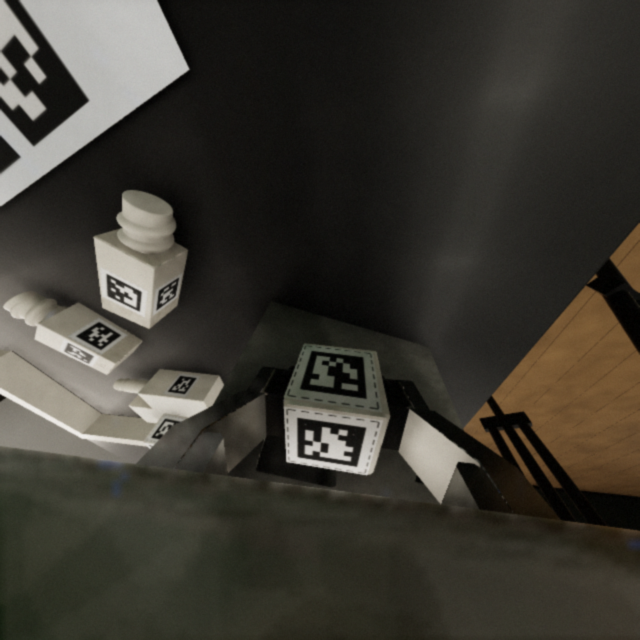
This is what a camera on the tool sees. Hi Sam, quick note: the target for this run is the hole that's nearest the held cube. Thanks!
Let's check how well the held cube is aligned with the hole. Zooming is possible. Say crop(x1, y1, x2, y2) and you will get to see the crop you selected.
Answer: crop(200, 320, 430, 550)
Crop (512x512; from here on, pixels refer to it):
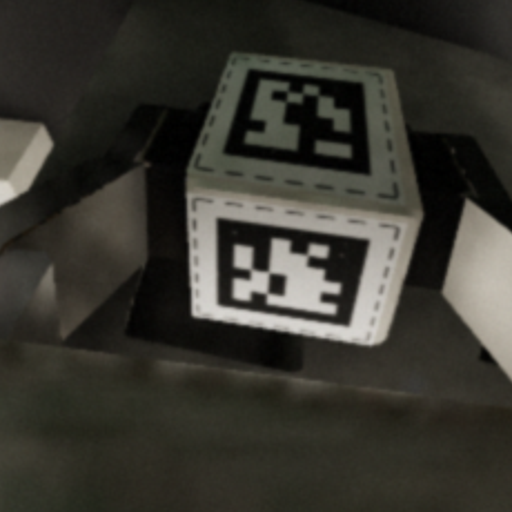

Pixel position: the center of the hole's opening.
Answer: (230, 254)

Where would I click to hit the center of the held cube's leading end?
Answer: (292, 241)

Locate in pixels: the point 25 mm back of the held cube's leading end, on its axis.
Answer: (304, 137)

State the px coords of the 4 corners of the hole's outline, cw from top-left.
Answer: (174, 161), (310, 195), (302, 375), (120, 334)

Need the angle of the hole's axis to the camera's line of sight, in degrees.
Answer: 23°

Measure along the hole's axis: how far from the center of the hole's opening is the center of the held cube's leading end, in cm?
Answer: 1.16 cm

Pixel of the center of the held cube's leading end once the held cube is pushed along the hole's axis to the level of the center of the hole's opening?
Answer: (275, 265)

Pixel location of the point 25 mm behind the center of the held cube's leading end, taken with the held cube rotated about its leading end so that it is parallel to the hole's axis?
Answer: (343, 172)

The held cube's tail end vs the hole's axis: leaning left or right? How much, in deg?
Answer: Left, 12°

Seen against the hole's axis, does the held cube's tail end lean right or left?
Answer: Left

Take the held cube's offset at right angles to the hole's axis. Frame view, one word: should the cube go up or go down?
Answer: up

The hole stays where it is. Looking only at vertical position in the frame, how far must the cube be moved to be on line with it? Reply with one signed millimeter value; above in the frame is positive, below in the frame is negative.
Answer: +1.1 mm

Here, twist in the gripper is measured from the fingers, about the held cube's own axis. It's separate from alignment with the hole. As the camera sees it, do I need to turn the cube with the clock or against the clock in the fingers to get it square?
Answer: against

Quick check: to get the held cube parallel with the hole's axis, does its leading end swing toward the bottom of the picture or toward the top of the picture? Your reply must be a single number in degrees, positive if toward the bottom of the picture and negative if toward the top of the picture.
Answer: -13

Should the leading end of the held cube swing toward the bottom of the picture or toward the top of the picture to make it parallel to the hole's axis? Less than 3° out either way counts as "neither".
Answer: Up

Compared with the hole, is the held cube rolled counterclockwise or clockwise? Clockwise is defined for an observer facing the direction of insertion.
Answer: Clockwise

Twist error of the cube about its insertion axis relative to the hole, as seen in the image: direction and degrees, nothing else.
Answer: clockwise 2°
